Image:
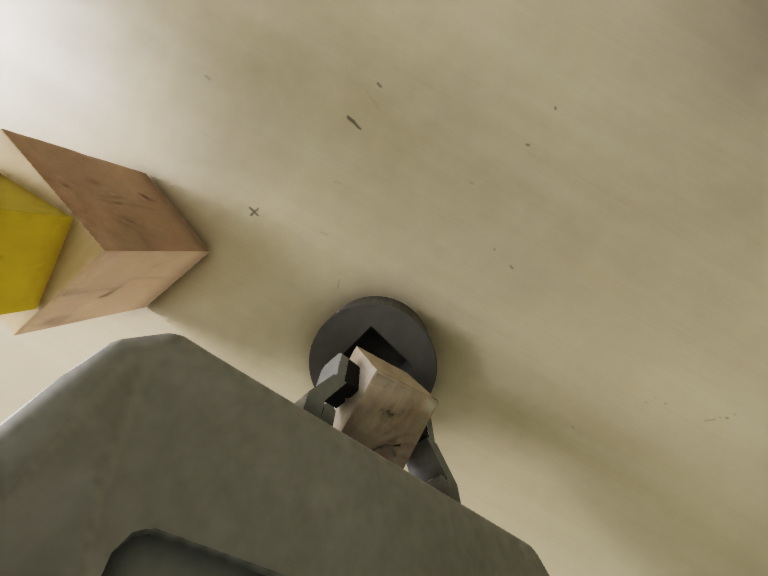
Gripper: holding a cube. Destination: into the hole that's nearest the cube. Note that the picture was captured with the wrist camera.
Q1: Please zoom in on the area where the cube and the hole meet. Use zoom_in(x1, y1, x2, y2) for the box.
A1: zoom_in(280, 290, 450, 460)
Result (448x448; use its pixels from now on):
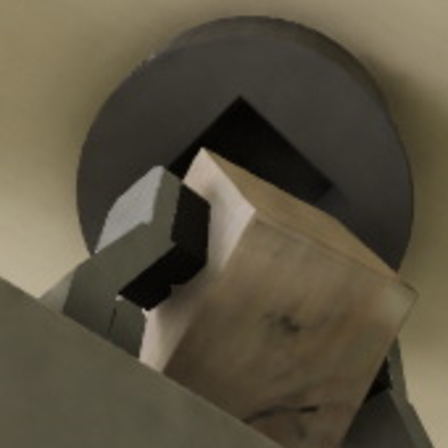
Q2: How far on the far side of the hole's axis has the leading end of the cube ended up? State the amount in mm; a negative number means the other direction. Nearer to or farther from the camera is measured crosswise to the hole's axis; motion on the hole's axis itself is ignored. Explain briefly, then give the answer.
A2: Leading end at (227, 259), hole at (242, 202)
Gap along the axis ≈ 29.6 mm
Pushed straight in, it lands at (241, 204)
Its miss has a component of 2.6 px away from the camera
Scale that way ≈ 3.42 px/mm
Offset = 2.6 / 3.42 = 0.8 mm
=> 0.8
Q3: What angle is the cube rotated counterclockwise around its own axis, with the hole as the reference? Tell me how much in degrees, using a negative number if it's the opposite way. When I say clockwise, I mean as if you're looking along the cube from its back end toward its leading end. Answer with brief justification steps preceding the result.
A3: Across its leading end, its midline runs from (183, 336) to (270, 183)
Matched to the hole, that would run from (170, 329) to (282, 191)
So it's rolled about 11° counterclockwise
=> 11
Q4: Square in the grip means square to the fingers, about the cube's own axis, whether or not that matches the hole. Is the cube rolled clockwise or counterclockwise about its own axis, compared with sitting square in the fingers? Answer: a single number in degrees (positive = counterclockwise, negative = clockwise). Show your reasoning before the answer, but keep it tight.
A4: Across its leading end, its midline runs from (183, 336) to (270, 183)
Square in the fingers, that would run from (174, 331) to (279, 189)
So it's rolled about 8° counterclockwise
=> 8
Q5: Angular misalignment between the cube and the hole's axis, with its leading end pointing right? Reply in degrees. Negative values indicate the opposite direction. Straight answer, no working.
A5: -21
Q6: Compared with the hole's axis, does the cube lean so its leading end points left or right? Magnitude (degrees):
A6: left, 21°
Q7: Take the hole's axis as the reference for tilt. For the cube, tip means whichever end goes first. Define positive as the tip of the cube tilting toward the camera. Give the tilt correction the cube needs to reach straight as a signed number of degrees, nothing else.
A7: 9
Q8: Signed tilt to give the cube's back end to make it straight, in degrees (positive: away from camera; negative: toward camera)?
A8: +9°
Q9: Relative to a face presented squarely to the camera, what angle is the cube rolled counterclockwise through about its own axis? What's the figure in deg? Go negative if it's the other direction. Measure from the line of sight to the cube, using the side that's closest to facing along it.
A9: 28
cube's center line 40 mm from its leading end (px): (287, 352)
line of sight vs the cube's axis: 29°
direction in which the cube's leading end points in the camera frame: [-0.33, -0.07, 0.94]
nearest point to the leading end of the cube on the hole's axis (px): (229, 256)
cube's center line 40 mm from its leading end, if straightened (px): (199, 372)
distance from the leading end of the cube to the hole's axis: 0.8 mm
